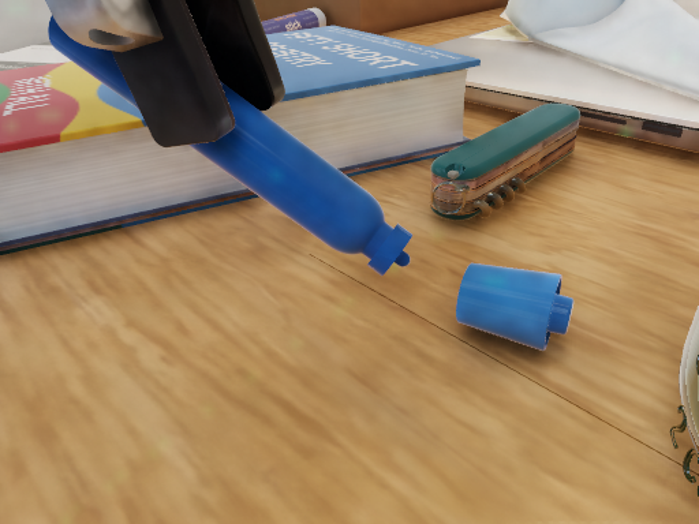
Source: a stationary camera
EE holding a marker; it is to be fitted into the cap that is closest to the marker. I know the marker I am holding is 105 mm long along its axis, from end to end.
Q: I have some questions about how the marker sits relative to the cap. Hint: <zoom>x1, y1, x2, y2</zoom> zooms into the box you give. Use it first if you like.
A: <zoom>250, 120, 520, 390</zoom>
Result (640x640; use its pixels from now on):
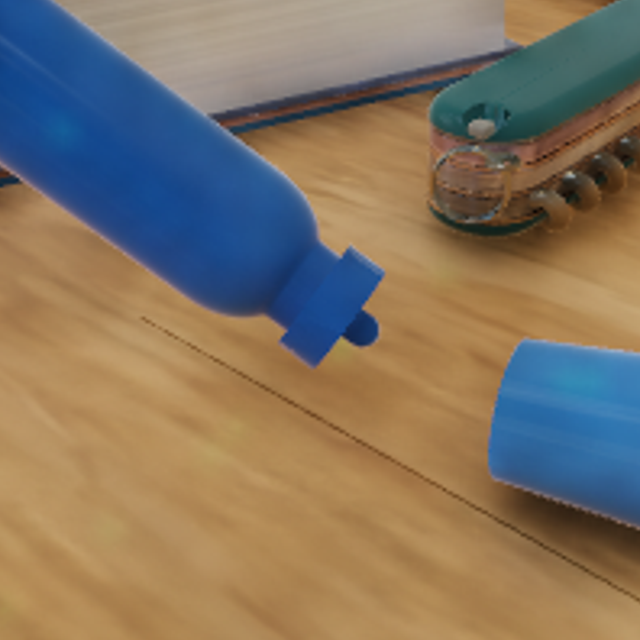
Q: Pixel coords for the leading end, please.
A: x=376, y=340
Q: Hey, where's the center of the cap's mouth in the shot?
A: x=509, y=409
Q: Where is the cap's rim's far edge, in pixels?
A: x=523, y=411
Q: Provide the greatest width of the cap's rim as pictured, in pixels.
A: 133
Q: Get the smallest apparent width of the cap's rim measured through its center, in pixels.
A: 28
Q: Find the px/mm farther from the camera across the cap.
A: 2.0
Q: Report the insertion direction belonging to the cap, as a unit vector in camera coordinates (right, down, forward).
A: [0.89, 0.20, -0.40]
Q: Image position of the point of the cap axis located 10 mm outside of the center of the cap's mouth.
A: x=420, y=388
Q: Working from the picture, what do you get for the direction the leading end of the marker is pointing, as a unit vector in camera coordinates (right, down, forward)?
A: [0.80, 0.59, -0.02]
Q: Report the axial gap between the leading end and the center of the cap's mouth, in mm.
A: 14.1
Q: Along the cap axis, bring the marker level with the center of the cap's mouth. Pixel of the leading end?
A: x=506, y=368
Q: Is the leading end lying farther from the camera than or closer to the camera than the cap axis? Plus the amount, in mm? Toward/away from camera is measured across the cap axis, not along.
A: 5.7 mm closer
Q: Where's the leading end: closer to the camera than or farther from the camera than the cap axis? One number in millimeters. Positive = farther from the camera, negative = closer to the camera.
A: -5.7
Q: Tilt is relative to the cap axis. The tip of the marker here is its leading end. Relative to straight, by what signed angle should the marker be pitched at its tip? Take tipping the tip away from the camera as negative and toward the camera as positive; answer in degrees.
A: +22°
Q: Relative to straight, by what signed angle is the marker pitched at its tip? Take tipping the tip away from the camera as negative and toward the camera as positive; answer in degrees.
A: -22°
